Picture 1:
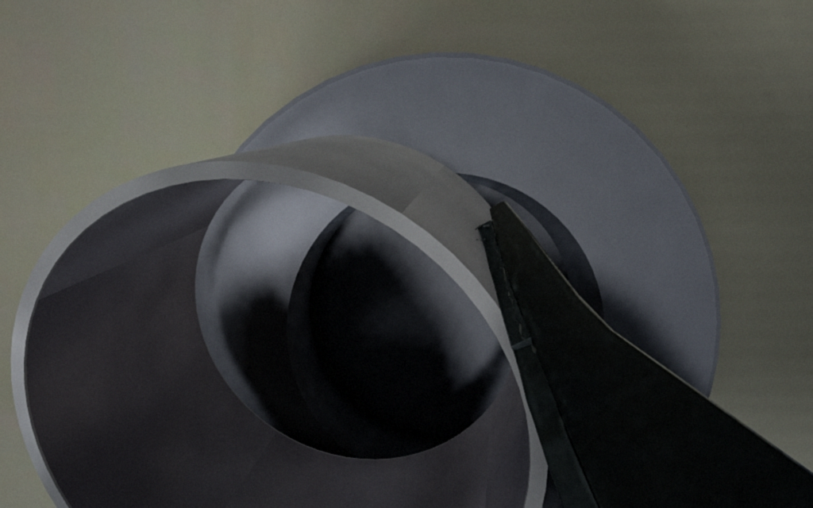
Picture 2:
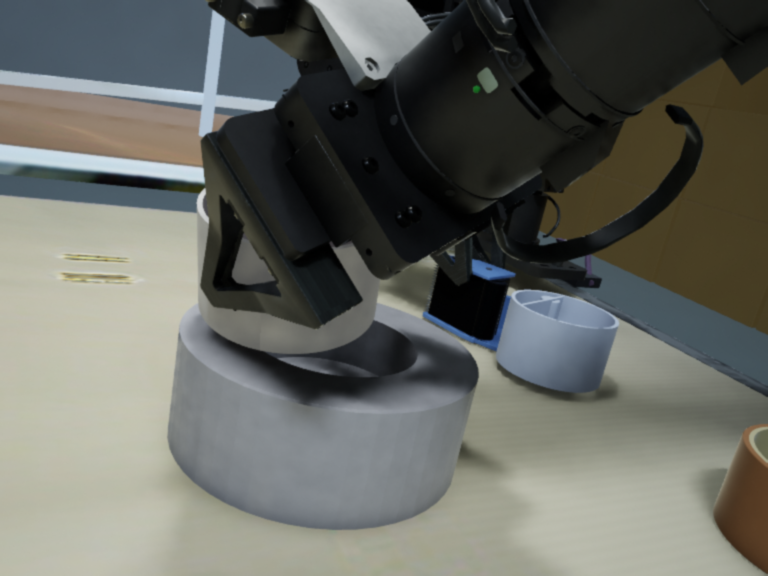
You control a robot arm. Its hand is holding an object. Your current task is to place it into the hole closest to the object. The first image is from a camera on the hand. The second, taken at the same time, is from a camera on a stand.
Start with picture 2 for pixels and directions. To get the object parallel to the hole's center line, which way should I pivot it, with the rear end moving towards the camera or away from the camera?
away
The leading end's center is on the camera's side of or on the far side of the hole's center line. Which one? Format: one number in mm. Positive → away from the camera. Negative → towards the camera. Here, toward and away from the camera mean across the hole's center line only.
-1.4
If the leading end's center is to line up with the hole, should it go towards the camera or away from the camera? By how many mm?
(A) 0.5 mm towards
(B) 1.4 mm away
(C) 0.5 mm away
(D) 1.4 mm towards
B
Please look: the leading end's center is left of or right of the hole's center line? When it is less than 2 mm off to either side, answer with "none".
left
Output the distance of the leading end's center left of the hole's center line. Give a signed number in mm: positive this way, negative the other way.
23.4
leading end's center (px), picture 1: [350, 315]
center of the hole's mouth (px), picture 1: [444, 332]
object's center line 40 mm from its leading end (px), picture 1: [280, 412]
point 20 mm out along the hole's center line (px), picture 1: [448, 353]
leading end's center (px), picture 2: [288, 301]
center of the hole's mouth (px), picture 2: [333, 338]
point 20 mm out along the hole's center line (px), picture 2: [340, 298]
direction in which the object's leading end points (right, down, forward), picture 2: [-0.13, 0.85, 0.51]
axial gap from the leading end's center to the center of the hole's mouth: 15.1 mm
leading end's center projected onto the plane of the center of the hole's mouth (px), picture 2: [283, 331]
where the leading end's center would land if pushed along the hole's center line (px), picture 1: [357, 303]
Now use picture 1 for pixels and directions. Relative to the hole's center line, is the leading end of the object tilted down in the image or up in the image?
up
